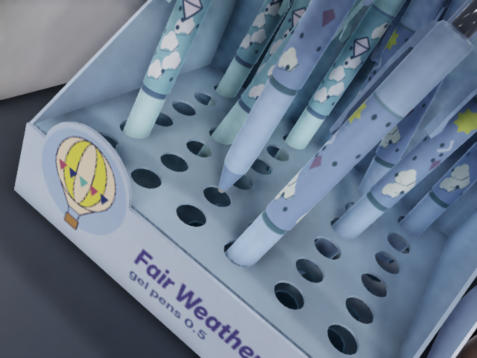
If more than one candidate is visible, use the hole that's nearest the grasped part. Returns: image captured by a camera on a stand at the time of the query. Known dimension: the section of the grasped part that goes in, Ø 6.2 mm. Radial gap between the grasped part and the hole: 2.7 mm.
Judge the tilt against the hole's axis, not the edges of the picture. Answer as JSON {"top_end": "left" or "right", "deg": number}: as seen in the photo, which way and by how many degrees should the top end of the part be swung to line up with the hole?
{"top_end": "left", "deg": 4}

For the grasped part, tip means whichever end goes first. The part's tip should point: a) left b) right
b
